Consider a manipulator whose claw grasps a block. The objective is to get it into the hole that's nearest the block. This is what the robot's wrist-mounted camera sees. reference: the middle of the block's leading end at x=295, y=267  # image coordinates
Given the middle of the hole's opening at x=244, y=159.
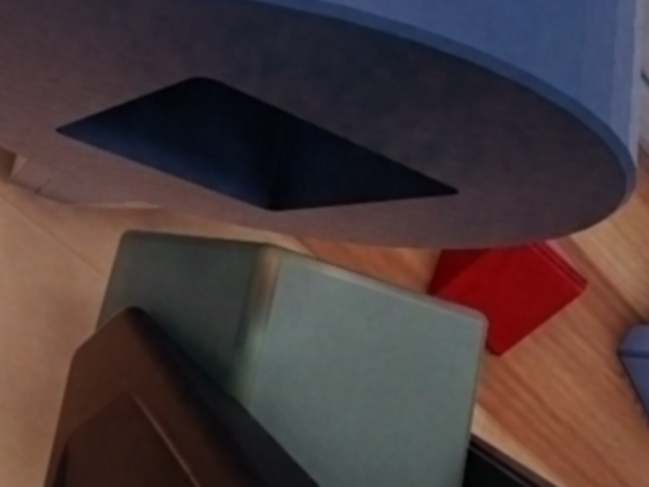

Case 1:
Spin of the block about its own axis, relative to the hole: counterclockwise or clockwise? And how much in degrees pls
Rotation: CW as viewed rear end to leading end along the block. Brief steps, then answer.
Across its leading end, its midline runs from x=181, y=230 to x=392, y=298
Matched to the hole, that would run from x=181, y=230 to x=392, y=298
So it's rolled about 0°
Answer: 0°

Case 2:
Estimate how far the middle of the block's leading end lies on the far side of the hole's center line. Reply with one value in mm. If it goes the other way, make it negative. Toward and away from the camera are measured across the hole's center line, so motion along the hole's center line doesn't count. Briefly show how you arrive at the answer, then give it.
Leading end at x=295, y=267, hole at x=244, y=159
Gap along the axis ≈ 9.9 mm
Pushed straight in, it lands at x=311, y=181
Its miss has a component of 7.8 px away from the camera
Scale that way ≈ 2.43 px/mm
Offset = 7.8 / 2.43 = 3.2 mm
Answer: 3.2

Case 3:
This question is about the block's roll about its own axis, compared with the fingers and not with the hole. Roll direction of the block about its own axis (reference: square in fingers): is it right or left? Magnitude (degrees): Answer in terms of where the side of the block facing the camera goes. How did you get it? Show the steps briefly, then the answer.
Across its leading end, its midline runs from x=181, y=230 to x=392, y=298
Square in the fingers, that would run from x=180, y=230 to x=393, y=298
So it's rolled about 1° right
Answer: 1° right

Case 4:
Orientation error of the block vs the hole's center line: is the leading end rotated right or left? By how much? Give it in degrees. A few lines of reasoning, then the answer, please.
Leading end at x=295, y=267
10 mm back along its center line: x=274, y=359
If it were straight, that would be at x=279, y=360
The difference has a component of 4.2 px left
At about 9.53 px/mm, that's 4.2 / 9.53 = 0.4 mm
Its rear end leans asin(0.4 / 10) = 2° that way, so its leading end points right
Answer: 2° right

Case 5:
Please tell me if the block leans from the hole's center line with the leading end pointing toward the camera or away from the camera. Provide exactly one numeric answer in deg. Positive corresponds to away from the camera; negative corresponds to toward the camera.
-4

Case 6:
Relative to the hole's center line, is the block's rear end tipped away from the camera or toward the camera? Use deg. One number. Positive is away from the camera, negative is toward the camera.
4
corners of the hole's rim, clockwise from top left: x=51, y=130, x=199, y=72, x=466, y=193, x=271, y=212
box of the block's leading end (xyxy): [119, 224, 496, 315]
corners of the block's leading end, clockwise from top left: x=119, y=224, x=268, y=238, x=496, y=315, x=313, y=285
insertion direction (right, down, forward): [0.21, -0.93, 0.31]
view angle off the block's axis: 85°
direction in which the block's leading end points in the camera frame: [0.25, -0.94, 0.23]
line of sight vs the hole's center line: 74°
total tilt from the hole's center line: 5°
